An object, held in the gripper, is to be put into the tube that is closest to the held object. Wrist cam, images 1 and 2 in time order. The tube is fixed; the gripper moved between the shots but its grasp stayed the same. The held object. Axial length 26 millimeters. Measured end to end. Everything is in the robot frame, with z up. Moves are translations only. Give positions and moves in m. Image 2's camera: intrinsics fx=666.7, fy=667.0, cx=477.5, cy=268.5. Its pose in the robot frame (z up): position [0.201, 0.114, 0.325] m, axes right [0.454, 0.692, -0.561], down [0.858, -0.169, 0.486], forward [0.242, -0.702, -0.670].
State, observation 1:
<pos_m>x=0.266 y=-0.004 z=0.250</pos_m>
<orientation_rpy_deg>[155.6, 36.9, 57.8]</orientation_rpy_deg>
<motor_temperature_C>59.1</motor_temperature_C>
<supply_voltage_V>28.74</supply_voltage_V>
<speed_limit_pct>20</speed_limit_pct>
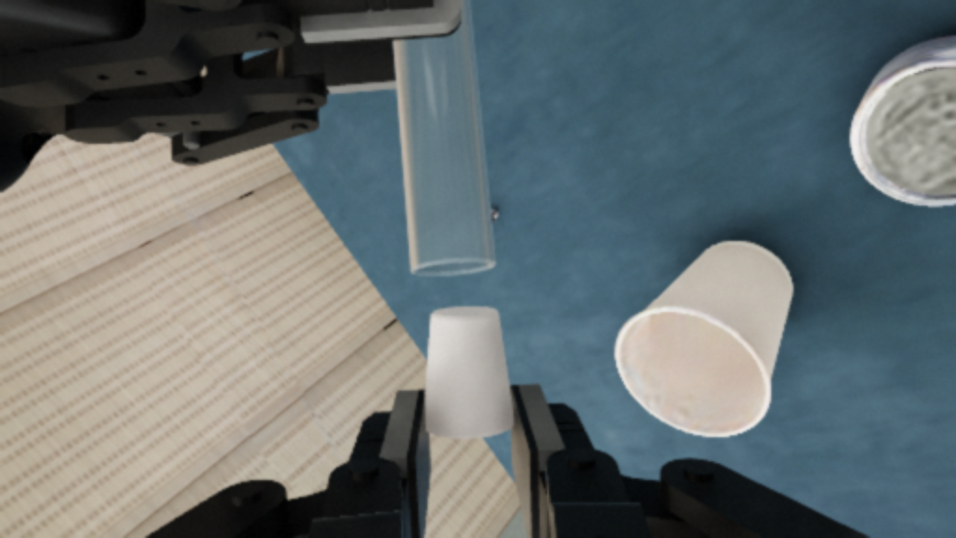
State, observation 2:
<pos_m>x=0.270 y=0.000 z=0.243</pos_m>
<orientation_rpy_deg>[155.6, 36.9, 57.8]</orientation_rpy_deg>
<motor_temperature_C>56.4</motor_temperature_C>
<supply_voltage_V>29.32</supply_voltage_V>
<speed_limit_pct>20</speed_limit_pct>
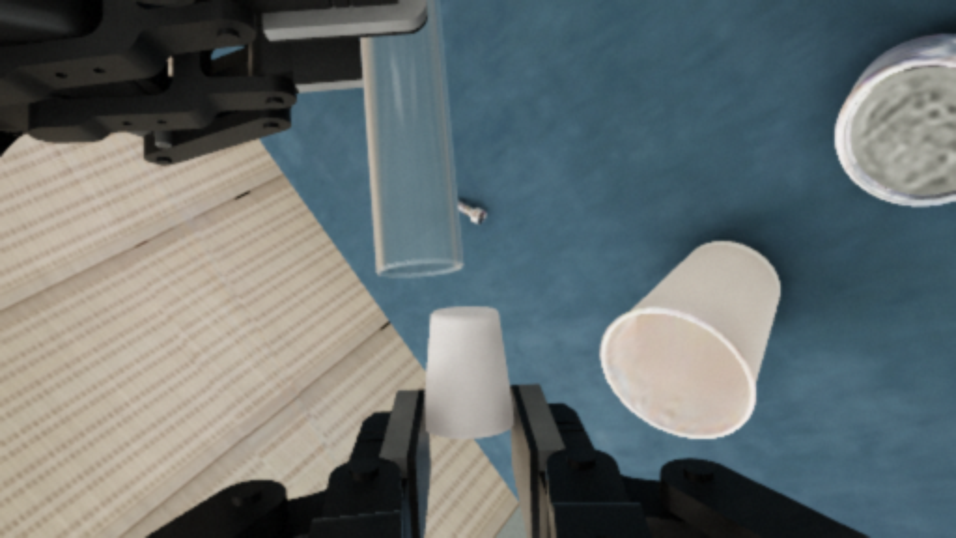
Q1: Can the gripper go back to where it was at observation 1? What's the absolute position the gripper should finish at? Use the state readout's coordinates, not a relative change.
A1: x=0.266 y=-0.004 z=0.250
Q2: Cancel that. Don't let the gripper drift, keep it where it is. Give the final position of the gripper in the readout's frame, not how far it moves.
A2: x=0.270 y=0.000 z=0.243
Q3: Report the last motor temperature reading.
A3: 56.4 C
